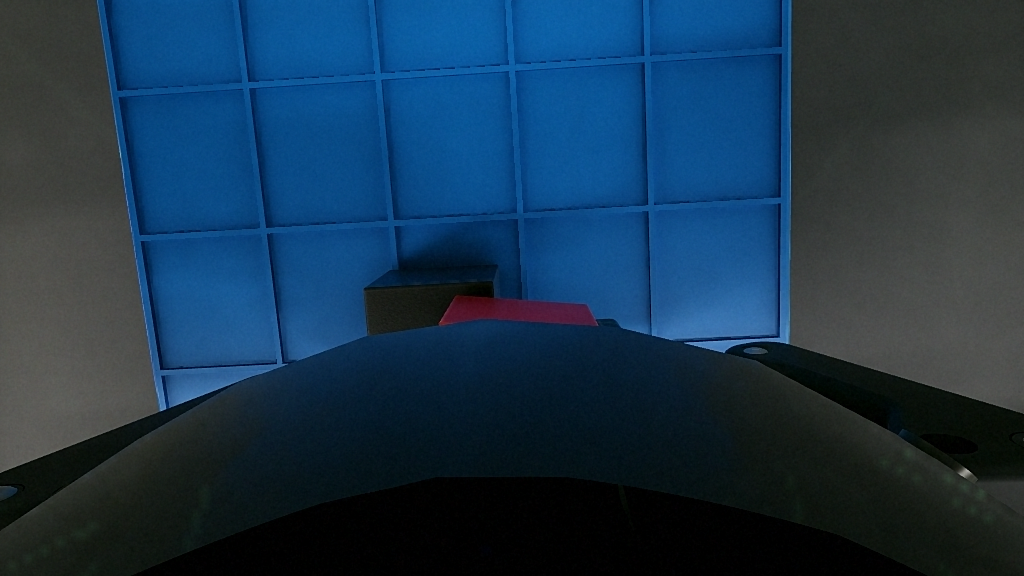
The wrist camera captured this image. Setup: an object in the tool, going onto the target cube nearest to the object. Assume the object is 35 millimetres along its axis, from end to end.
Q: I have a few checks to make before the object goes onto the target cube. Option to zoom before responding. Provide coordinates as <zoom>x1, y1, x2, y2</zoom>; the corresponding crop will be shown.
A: <zoom>250, 0, 810, 560</zoom>
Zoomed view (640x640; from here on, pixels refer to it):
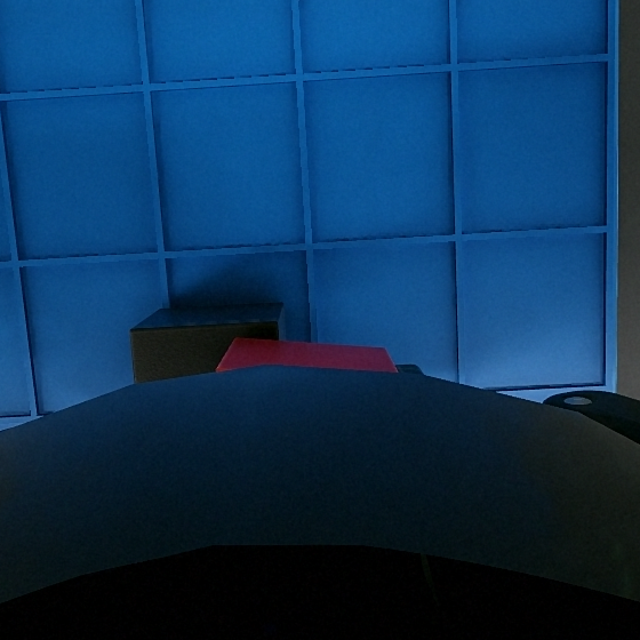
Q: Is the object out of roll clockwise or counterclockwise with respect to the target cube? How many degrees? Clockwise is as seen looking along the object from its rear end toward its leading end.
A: Clockwise, 7°
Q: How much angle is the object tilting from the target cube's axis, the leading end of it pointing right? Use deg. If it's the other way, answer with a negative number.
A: 0
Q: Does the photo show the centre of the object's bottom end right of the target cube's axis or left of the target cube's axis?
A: Right
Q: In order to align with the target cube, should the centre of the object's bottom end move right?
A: No
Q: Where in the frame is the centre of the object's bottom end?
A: (305, 415)
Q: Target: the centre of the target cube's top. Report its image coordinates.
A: (208, 398)
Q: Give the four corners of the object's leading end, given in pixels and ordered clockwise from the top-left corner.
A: (234, 336), (386, 347), (373, 492), (226, 482)
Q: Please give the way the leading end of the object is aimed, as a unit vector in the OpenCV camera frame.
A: [0.02, -0.15, 0.99]
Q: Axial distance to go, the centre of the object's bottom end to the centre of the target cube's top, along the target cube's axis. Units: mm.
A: 3 mm
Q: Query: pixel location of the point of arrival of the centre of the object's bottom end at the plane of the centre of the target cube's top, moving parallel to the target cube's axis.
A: (305, 412)
